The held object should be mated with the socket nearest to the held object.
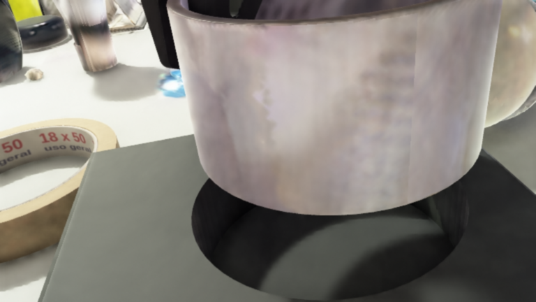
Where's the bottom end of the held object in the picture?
[333, 131]

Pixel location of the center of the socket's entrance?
[323, 194]

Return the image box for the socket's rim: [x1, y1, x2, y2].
[191, 130, 468, 300]

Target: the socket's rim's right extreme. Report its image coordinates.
[463, 186]

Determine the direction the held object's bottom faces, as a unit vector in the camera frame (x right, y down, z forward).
[0.11, 0.86, 0.50]

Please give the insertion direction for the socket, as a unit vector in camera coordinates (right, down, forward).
[0.13, 0.85, 0.51]

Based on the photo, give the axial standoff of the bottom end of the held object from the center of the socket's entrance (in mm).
18.2

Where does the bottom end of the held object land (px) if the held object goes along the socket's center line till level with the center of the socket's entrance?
[336, 182]

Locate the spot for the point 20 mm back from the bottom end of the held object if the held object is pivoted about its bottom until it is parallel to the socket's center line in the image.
[329, 66]

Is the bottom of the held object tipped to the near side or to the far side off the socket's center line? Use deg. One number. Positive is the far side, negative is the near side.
-1

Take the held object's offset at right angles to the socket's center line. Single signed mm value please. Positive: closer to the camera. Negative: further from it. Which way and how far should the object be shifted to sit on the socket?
6.2

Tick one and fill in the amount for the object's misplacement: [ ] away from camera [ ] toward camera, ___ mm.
Away from camera, 6.2 mm

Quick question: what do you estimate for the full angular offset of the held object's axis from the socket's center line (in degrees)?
1
